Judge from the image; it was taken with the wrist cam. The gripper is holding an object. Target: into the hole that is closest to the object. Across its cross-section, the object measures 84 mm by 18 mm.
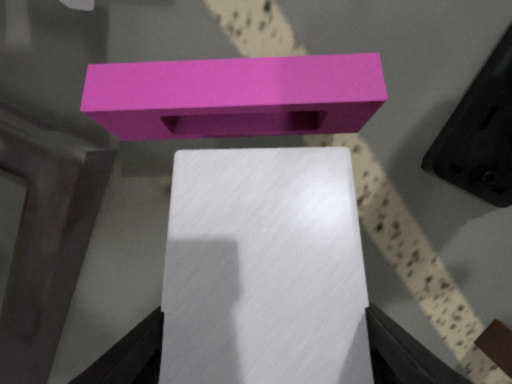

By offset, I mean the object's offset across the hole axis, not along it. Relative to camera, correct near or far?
Far
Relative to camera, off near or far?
Near
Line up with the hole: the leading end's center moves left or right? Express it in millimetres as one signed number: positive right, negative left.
-8.4
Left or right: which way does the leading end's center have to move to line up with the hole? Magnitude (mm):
Left, 8.4 mm
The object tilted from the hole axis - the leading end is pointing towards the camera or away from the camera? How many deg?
Away, 1 degree
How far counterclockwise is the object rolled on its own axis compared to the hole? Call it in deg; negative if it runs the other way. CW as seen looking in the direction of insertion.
0
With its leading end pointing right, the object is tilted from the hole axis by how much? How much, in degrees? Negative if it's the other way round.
+1
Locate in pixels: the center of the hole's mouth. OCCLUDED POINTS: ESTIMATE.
[244, 123]
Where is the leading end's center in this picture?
[261, 153]
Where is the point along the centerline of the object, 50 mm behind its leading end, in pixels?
[262, 255]
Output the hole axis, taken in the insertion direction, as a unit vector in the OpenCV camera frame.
[-0.03, -0.97, 0.23]
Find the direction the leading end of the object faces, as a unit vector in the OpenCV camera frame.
[-0.01, -0.97, 0.24]
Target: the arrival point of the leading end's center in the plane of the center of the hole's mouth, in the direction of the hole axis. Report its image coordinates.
[260, 121]
